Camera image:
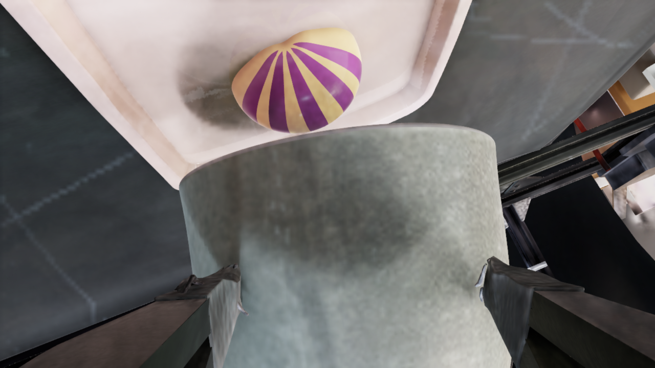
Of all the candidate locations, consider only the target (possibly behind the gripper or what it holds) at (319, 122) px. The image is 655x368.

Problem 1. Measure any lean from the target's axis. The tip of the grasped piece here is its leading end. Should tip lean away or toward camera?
away
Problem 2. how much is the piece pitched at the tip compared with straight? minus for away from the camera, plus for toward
+7°
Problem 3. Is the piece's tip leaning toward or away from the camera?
It's leaning toward the camera.
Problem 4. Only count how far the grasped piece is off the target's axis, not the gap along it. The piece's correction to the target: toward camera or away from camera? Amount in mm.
Toward camera, 5 mm.
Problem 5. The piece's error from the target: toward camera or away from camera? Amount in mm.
Away from camera, 5 mm.
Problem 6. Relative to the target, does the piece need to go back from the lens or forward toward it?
Forward toward the lens, 5 mm.
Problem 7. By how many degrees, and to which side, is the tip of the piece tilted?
15° to the right
